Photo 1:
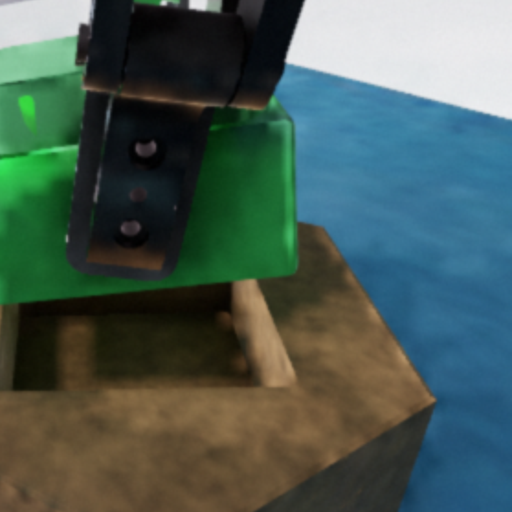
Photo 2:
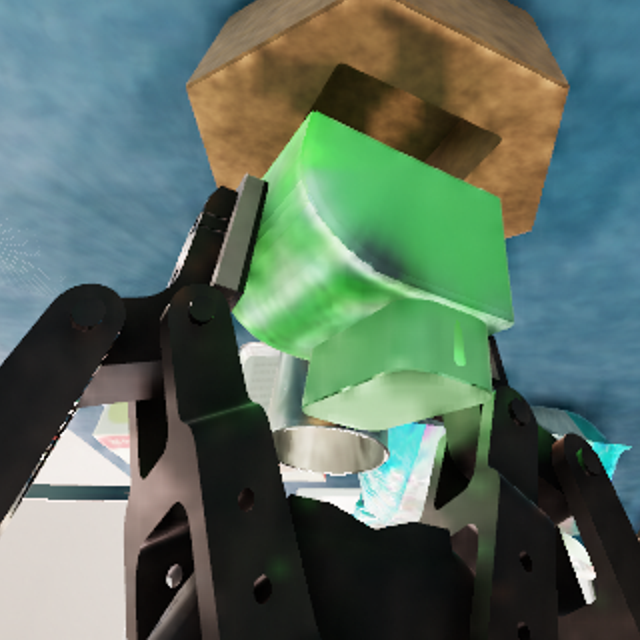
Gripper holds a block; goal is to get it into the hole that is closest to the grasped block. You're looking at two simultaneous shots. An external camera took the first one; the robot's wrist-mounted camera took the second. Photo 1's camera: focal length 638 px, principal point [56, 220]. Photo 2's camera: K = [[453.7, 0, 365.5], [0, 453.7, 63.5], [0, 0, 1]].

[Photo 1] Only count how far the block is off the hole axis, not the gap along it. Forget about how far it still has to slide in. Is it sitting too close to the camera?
No

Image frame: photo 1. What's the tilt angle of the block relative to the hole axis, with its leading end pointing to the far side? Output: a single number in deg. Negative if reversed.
1

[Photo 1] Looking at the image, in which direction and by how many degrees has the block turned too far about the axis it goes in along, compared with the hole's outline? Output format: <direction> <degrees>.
clockwise 3

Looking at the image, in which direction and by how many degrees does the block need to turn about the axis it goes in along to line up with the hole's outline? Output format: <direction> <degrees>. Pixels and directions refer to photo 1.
counterclockwise 3

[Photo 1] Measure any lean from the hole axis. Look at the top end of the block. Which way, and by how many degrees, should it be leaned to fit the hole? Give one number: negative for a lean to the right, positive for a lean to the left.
-8°

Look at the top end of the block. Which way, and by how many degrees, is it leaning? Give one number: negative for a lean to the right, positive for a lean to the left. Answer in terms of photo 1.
+8°
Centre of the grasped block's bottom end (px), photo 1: [132, 218]
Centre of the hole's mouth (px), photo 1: [131, 301]
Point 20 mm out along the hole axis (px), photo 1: [132, 237]
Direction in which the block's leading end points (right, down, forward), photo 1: [0.18, 0.85, 0.50]
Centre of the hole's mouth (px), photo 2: [375, 166]
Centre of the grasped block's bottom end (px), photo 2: [355, 207]
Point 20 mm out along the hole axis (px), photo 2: [373, 211]
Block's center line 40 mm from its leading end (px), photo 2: [335, 346]
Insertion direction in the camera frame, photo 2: [0.05, -0.55, 0.83]
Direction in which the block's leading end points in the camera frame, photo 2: [0.11, -0.64, 0.76]
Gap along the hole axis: 21.6 mm
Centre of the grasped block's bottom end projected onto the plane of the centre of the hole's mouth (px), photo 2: [359, 158]
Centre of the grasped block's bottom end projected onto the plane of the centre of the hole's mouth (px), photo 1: [131, 286]

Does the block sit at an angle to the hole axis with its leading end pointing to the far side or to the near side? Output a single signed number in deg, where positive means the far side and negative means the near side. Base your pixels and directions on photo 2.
-7

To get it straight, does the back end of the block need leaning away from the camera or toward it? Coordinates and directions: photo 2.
Toward the camera
